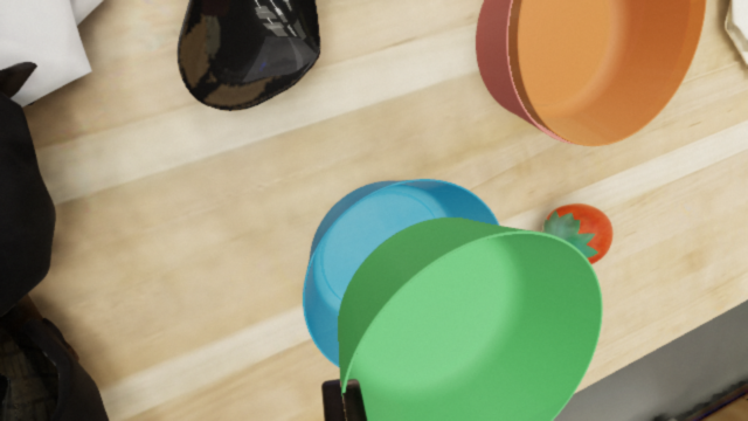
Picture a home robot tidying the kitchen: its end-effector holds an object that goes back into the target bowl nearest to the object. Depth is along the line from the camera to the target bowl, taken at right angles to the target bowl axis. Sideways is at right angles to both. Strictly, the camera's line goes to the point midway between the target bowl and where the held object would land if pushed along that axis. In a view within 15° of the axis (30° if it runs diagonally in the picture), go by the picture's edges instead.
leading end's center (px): (429,306)
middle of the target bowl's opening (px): (412,286)
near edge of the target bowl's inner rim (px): (347,211)
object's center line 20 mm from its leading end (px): (449,329)
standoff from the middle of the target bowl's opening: 19.8 mm
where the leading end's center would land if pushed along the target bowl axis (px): (413,287)
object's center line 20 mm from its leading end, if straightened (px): (448,328)
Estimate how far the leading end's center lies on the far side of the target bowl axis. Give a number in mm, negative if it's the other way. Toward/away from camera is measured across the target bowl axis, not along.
1.0
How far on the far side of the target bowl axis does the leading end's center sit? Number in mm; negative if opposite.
1.0
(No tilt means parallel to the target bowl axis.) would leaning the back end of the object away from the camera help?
no
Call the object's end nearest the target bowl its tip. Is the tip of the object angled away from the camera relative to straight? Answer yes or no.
no
